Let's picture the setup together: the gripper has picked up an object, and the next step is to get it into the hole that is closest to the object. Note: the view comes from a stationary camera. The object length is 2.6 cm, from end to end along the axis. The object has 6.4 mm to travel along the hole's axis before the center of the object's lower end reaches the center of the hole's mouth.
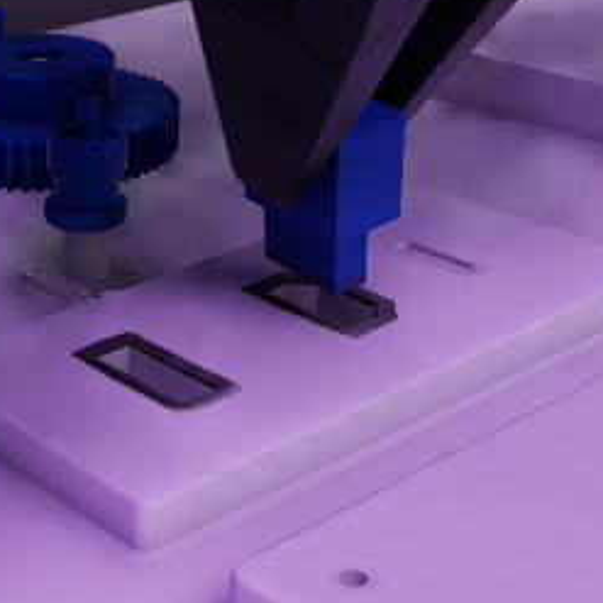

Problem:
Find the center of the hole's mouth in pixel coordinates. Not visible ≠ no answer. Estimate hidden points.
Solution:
(326, 299)
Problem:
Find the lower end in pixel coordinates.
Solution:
(319, 267)
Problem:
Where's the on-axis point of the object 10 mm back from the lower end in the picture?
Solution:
(319, 208)
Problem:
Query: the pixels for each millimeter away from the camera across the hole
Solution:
2.6
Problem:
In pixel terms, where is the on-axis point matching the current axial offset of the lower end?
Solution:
(330, 261)
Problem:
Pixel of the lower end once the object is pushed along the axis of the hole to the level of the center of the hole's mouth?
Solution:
(315, 305)
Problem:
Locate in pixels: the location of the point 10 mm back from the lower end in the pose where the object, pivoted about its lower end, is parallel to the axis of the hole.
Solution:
(326, 205)
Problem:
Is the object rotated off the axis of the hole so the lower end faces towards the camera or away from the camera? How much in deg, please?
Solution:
7° away
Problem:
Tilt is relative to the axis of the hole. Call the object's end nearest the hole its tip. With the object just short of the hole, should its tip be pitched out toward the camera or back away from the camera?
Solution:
Out toward the camera
